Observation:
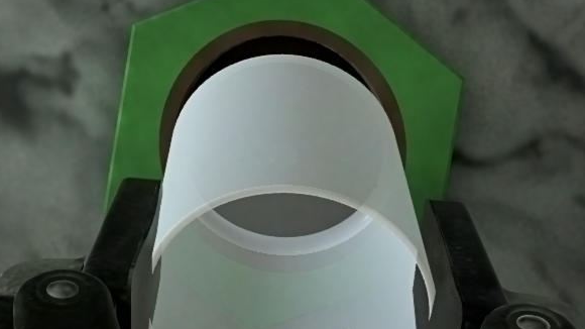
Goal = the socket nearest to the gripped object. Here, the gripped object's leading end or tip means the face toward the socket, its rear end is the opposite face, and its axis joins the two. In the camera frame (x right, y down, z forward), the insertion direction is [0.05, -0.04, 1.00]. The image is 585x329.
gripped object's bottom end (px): x=283, y=153
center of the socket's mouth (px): x=282, y=147
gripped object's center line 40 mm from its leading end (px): x=284, y=280
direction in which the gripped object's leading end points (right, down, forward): [0.04, -0.46, 0.89]
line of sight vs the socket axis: 6°
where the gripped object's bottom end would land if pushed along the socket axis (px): x=283, y=147

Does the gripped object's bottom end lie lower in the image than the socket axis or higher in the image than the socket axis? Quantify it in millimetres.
0.0 mm

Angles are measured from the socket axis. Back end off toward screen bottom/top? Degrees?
Toward screen bottom, 25°

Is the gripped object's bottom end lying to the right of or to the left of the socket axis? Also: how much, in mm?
right, 0.4 mm

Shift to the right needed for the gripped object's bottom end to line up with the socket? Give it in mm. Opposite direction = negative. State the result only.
-0.4
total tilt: 25°
